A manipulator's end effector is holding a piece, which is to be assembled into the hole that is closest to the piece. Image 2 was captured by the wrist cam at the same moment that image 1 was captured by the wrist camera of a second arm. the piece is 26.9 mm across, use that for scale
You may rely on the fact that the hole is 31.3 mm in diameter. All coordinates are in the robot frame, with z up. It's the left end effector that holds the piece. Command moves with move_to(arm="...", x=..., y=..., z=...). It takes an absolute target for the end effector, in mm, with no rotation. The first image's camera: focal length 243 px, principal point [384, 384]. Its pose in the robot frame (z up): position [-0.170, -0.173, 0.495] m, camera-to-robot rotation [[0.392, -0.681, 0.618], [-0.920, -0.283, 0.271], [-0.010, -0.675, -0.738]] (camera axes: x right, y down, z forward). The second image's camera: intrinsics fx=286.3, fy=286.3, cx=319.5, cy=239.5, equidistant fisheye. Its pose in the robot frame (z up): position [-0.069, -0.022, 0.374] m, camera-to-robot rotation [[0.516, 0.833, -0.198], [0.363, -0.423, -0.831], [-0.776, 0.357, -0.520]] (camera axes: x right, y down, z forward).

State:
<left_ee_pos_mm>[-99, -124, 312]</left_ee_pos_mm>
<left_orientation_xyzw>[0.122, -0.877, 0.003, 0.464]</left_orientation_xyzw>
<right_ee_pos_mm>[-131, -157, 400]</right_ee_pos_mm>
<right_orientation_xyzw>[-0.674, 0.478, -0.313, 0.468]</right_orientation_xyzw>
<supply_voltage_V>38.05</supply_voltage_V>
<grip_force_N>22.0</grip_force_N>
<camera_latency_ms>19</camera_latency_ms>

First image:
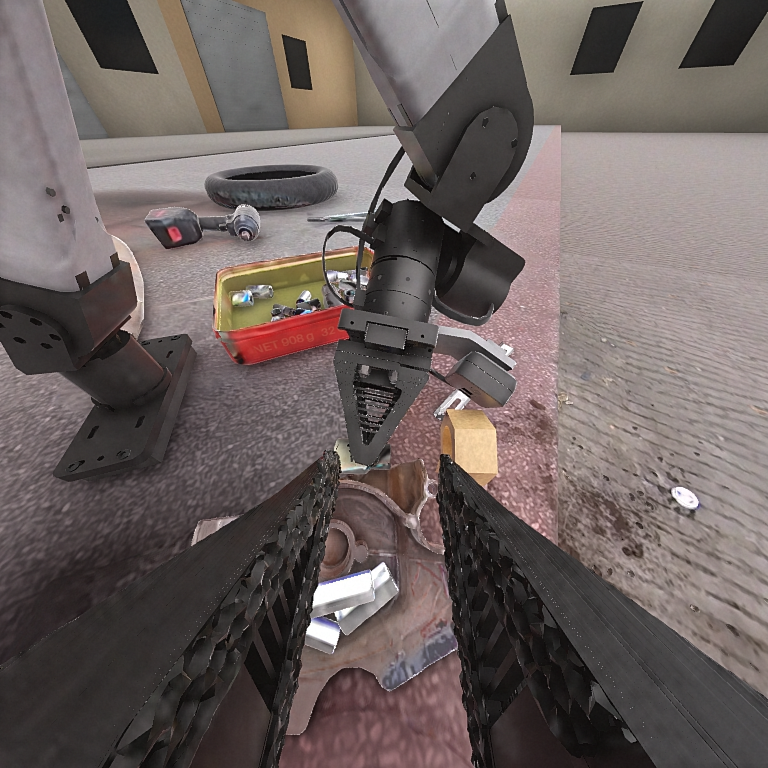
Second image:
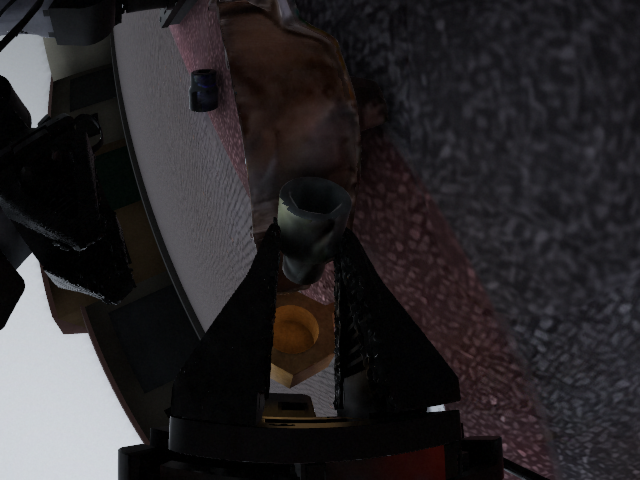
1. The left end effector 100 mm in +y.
move_to(arm="left", x=-99, y=-24, z=312)

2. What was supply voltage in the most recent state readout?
38.05 V

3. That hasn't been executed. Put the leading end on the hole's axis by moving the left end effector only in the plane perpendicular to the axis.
move_to(arm="left", x=-93, y=-122, z=319)
